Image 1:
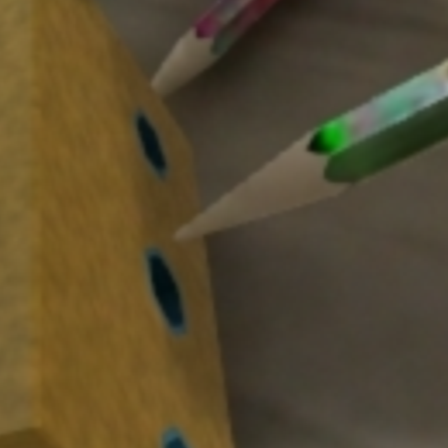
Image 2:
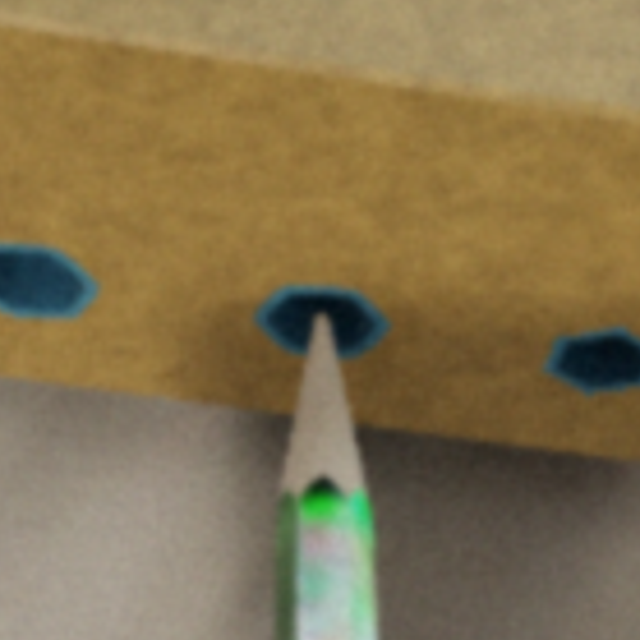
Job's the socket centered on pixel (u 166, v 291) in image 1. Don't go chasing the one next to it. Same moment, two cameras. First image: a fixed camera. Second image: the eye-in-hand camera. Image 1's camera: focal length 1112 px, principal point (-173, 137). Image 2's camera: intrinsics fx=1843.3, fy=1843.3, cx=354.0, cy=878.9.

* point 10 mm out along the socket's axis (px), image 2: (312, 425)
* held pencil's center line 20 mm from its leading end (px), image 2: (323, 524)
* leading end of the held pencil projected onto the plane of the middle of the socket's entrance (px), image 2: (326, 261)
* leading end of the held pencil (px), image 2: (321, 317)
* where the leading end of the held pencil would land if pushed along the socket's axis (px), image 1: (132, 251)
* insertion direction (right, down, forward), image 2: [0.08, -0.96, 0.26]
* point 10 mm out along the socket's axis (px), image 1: (247, 267)

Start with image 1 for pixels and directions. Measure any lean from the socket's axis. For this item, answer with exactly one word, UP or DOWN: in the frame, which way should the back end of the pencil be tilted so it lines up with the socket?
DOWN

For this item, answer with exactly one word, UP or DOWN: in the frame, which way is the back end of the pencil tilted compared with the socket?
UP
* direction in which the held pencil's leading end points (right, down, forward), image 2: [-0.02, -0.92, 0.40]
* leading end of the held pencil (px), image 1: (175, 238)
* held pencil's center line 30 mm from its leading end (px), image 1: (433, 108)

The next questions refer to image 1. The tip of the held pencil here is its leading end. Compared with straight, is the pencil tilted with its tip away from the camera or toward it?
It's tilted with its tip away from the camera.

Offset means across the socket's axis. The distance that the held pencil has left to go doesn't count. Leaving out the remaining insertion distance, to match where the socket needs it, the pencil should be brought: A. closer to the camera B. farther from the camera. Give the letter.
B

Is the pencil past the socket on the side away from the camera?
No
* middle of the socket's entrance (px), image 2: (321, 322)
